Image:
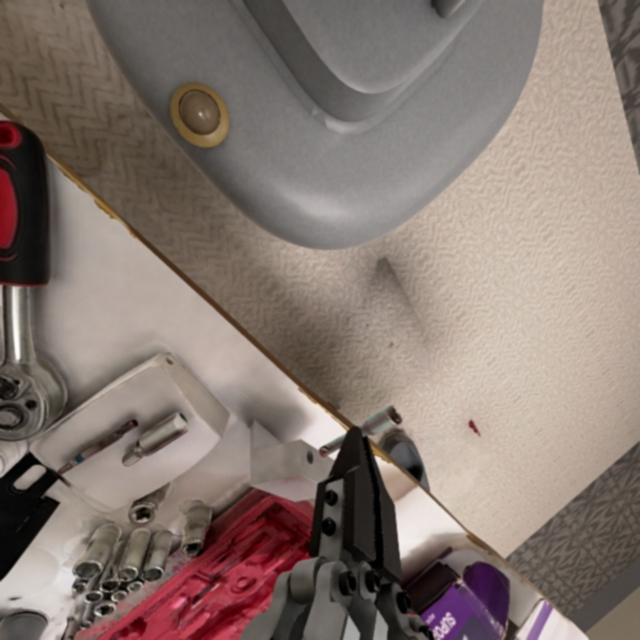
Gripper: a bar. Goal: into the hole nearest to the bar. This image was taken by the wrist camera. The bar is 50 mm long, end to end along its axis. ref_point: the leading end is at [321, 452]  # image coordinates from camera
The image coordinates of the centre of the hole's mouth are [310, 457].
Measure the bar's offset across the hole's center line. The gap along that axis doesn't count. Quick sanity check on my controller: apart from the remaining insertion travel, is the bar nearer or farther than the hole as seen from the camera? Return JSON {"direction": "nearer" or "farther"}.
{"direction": "farther"}
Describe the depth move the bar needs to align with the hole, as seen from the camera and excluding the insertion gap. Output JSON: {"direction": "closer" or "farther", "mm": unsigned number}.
{"direction": "closer", "mm": 3.6}
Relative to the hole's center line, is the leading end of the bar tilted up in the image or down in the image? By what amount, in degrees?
down, 11°
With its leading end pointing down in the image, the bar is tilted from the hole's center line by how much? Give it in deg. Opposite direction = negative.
11
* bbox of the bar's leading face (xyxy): [318, 447, 324, 458]
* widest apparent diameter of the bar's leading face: 11 px
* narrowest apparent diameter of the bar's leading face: 5 px
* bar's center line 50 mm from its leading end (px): [399, 412]
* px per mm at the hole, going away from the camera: 0.9
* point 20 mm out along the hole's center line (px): [342, 449]
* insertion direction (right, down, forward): [-0.87, 0.37, 0.33]
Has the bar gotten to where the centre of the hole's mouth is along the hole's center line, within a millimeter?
no
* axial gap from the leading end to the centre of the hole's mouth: 5.5 mm
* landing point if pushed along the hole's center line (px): [312, 454]
